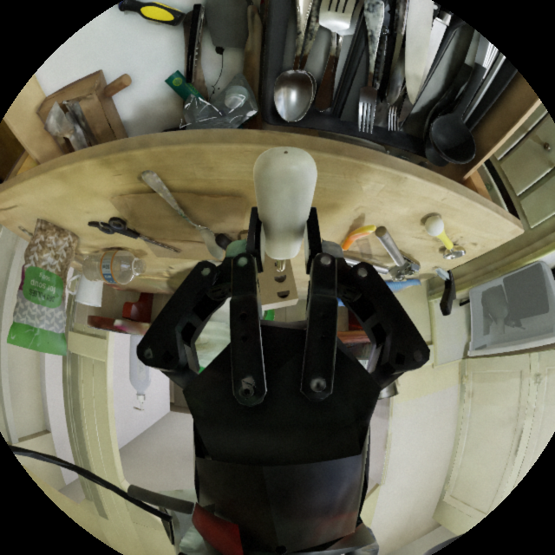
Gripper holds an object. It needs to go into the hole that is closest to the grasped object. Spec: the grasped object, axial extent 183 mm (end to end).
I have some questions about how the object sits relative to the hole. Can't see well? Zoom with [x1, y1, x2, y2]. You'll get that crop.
[220, 210, 320, 310]
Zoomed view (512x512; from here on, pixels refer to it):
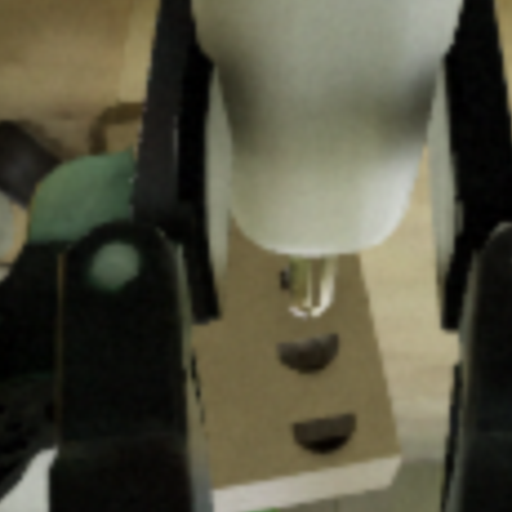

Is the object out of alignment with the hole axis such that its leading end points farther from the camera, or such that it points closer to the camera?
Farther

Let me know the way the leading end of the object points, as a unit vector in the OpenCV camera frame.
[0.00, 0.24, 0.97]

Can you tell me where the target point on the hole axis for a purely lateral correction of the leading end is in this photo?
[310, 330]

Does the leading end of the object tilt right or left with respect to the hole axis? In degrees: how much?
1° left

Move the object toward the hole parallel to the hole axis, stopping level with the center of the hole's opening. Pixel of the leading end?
[311, 341]

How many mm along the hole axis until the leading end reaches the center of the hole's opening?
Unclear at this size: roughly 3 to 32 mm. A closer look would help.

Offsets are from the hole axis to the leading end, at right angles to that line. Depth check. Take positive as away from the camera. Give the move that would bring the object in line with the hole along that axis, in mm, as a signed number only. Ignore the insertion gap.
-3.5

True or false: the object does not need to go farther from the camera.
True

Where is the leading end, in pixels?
[312, 316]
